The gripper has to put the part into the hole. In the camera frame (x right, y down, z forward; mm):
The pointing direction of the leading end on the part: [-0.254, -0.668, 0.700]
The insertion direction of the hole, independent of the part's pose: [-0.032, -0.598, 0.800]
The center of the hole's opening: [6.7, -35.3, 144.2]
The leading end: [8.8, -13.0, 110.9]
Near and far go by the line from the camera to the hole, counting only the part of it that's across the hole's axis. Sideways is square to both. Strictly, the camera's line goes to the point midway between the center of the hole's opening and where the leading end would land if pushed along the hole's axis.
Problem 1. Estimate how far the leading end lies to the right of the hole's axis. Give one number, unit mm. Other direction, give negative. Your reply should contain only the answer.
1.2
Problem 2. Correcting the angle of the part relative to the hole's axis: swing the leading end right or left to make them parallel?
Right
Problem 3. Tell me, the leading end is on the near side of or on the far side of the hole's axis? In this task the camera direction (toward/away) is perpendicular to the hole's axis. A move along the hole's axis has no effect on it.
Near side
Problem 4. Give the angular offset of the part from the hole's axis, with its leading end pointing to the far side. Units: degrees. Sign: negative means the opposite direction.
-9
